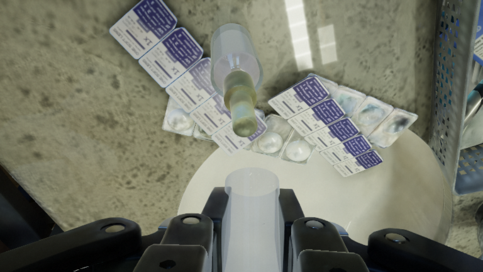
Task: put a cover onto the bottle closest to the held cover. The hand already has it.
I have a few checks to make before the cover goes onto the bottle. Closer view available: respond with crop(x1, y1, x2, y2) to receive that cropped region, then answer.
crop(160, 62, 370, 272)
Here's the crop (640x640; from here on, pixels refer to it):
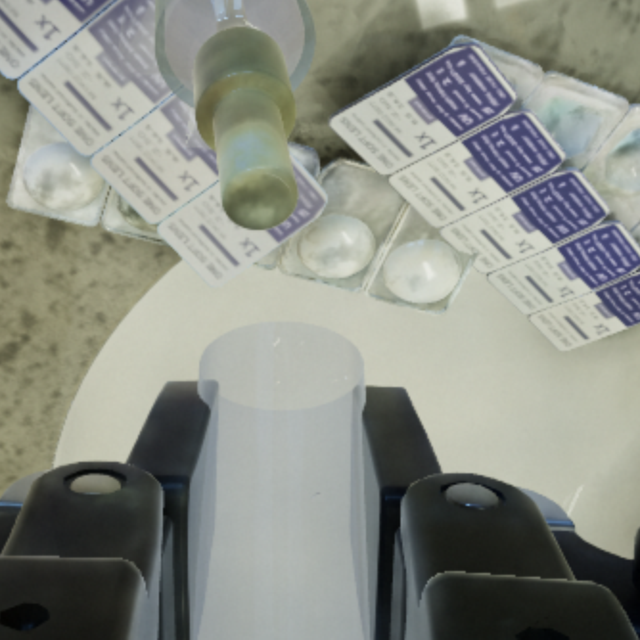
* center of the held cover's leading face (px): x=281, y=368
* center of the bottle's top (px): x=260, y=201
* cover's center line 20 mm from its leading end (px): x=280, y=515
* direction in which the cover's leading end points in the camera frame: [0.03, -0.75, 0.66]
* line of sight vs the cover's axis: 57°
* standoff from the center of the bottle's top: 32.6 mm
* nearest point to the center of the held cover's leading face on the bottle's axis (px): x=281, y=338
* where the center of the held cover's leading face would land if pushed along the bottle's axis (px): x=260, y=228
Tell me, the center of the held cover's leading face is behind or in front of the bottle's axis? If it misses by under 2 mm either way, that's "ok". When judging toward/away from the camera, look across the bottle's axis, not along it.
behind
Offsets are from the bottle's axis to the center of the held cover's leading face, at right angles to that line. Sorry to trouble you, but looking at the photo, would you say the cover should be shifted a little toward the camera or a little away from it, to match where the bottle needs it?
toward
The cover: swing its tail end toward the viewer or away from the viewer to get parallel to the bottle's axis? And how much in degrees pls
14° toward
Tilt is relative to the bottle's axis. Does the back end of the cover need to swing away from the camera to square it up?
No
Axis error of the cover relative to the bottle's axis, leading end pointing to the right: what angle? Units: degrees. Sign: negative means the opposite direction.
7
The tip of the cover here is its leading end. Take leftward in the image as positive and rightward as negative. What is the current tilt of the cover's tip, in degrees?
-7°
